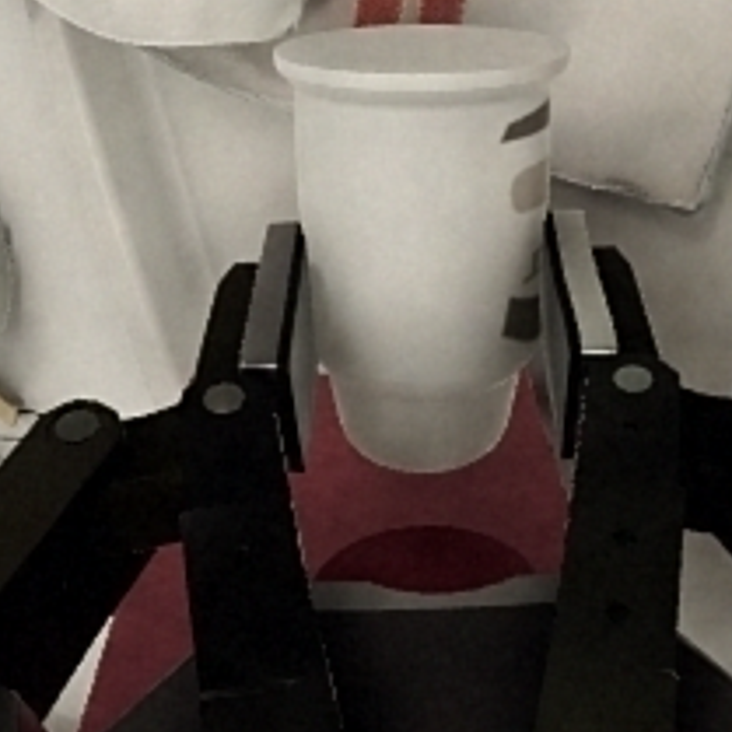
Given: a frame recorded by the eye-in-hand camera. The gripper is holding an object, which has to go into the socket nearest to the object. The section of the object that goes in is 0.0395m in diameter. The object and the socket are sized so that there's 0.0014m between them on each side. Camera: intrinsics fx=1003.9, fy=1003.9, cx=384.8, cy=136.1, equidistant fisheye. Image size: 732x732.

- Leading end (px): (424, 442)
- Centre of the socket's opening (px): (425, 593)
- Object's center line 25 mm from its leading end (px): (423, 316)
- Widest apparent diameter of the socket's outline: 233 px
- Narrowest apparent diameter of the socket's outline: 147 px
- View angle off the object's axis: 58 degrees
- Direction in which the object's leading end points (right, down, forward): [0.02, 0.97, 0.25]
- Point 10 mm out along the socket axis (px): (423, 551)
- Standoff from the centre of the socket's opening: 26.6 mm
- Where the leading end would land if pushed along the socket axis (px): (428, 558)
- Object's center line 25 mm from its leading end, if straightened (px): (420, 316)

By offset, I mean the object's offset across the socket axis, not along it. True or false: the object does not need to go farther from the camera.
True

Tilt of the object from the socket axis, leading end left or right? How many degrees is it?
1 degree left
